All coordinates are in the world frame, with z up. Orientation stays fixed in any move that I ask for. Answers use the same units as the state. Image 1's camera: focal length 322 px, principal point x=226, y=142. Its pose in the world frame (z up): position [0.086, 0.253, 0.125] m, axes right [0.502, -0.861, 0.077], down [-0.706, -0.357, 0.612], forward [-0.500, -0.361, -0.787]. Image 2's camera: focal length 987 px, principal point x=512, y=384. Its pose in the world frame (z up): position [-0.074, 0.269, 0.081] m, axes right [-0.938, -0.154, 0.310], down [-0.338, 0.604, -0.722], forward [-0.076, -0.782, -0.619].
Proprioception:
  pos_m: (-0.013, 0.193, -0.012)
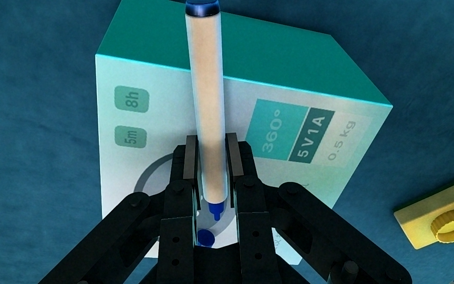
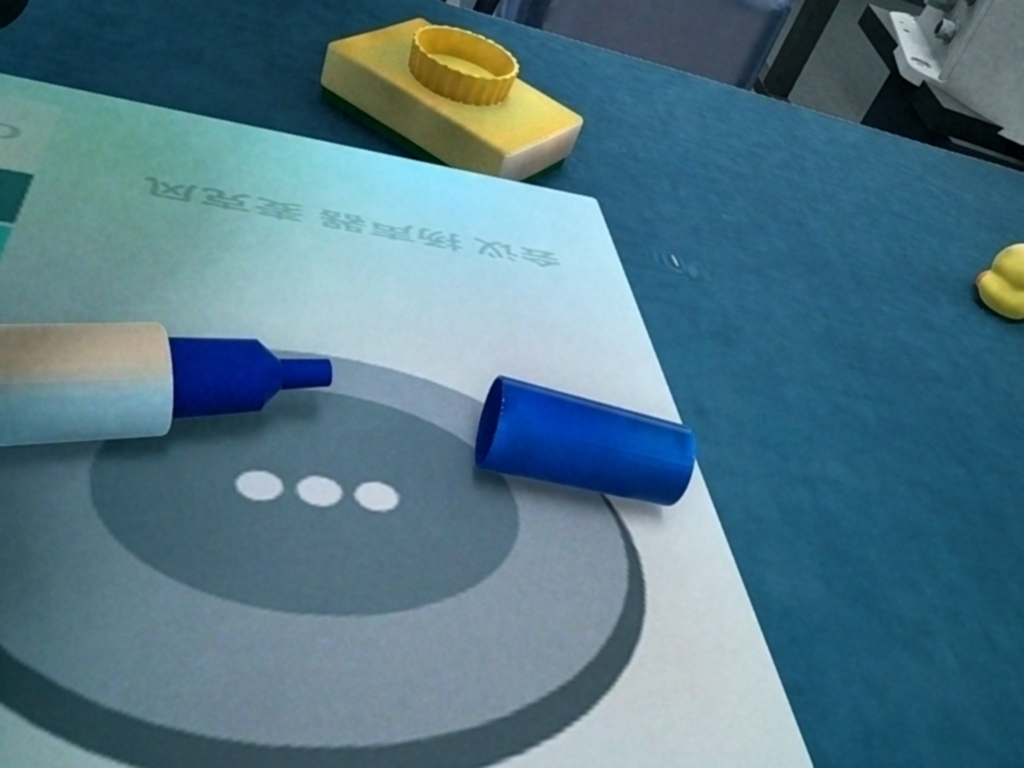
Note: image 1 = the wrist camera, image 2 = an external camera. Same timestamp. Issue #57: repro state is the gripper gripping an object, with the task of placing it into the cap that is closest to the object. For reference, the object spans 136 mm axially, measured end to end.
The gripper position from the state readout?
(-0.013, 0.193, -0.012)
